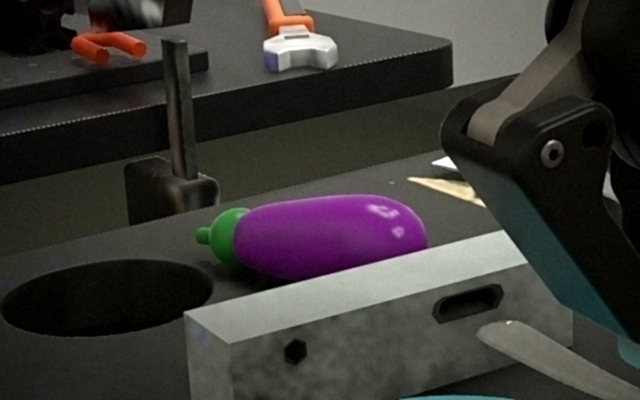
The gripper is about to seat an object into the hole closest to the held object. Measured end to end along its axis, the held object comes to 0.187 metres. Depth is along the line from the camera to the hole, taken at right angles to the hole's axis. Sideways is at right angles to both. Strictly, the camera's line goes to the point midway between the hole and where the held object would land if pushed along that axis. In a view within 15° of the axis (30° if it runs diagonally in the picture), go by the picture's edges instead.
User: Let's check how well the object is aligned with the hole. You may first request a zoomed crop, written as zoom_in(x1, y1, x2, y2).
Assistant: zoom_in(360, 120, 640, 400)
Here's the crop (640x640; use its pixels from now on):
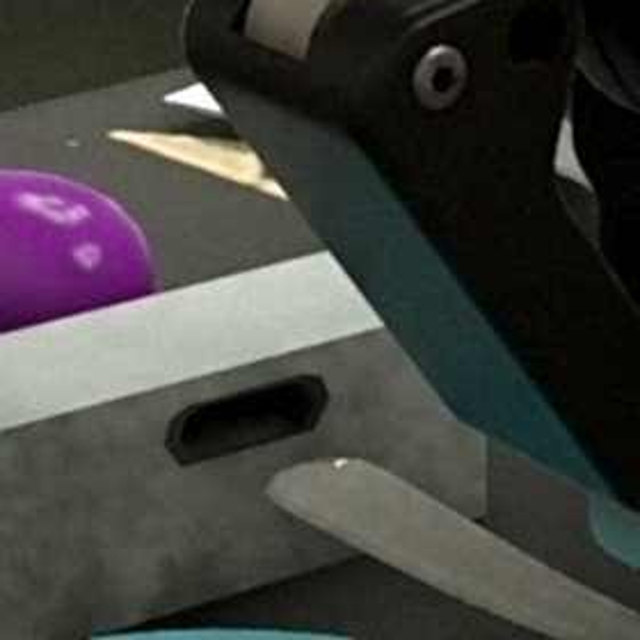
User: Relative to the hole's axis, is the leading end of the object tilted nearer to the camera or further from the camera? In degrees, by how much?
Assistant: 0 deg
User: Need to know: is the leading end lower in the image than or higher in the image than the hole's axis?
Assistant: Lower
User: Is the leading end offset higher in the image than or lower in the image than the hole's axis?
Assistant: Lower
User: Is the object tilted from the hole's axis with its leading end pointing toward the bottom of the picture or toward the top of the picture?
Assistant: Up
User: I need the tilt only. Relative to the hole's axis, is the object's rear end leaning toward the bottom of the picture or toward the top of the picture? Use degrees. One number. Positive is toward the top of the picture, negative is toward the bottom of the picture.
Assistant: -2
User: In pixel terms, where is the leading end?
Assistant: [300, 469]
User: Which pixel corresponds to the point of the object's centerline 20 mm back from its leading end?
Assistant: [400, 527]
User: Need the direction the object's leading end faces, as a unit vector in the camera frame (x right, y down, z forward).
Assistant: [-0.48, -0.26, 0.84]
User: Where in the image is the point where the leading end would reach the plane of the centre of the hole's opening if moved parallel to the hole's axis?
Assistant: [248, 443]
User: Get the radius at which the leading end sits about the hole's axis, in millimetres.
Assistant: 3.3
